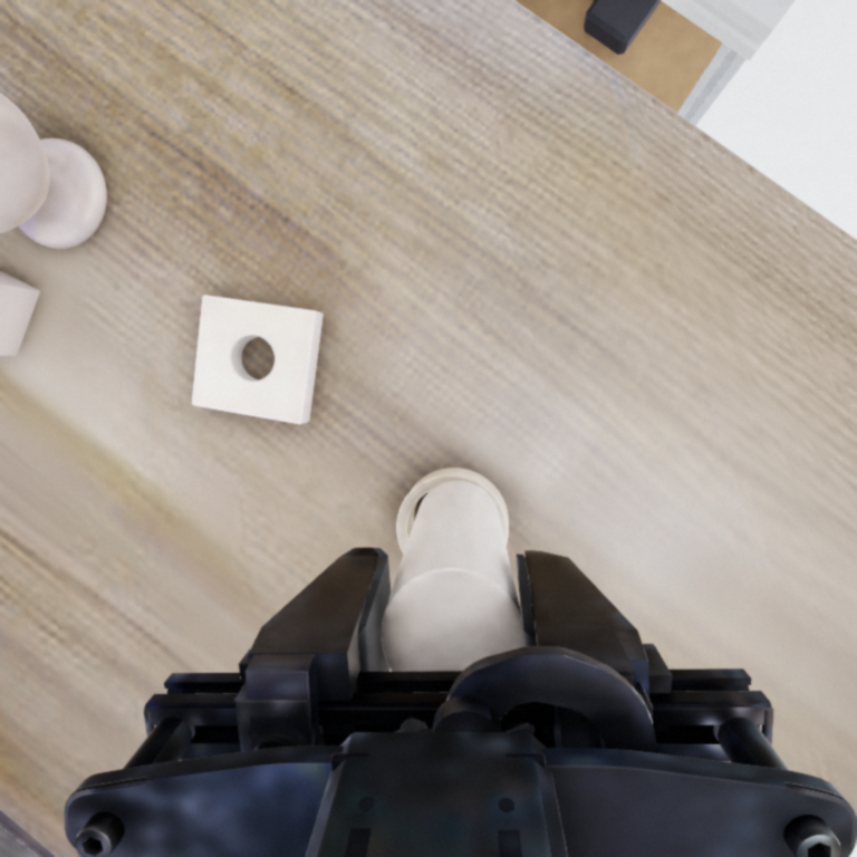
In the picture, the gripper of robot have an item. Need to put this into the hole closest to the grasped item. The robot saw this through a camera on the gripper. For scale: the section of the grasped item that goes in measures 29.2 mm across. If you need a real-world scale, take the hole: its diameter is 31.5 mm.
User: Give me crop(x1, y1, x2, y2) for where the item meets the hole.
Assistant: crop(310, 430, 600, 720)
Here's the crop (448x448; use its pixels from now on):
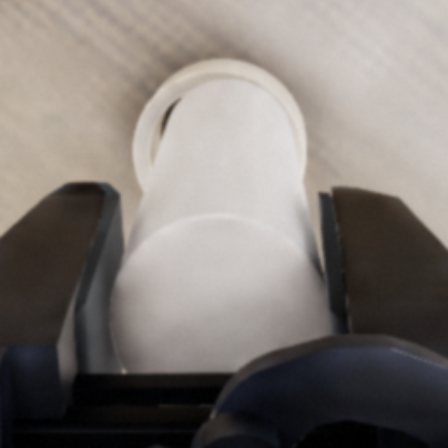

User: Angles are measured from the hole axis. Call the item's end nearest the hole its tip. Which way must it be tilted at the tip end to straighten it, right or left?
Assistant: right

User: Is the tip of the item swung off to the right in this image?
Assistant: No.

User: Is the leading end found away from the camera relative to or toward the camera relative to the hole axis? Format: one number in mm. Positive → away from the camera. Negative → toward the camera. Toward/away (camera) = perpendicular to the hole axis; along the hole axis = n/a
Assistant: -5

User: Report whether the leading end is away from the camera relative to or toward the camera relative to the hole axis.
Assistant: toward

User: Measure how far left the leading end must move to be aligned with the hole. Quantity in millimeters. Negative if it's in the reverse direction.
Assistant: 1

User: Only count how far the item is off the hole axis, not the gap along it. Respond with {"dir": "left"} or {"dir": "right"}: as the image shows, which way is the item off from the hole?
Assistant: {"dir": "right"}

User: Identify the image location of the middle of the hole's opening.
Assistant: (217, 155)

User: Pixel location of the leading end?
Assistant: (228, 141)

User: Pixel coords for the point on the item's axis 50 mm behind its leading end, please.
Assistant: (223, 217)

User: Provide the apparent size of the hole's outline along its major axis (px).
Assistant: 141 px

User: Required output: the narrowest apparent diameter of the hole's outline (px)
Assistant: 134 px

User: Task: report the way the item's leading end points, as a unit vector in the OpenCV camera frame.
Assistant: [0.07, -0.11, 0.99]

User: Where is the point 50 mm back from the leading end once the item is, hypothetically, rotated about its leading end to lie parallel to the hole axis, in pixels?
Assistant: (202, 215)

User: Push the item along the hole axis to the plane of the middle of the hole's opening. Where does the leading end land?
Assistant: (229, 137)

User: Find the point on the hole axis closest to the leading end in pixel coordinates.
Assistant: (216, 159)

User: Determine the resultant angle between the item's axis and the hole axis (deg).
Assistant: 4°
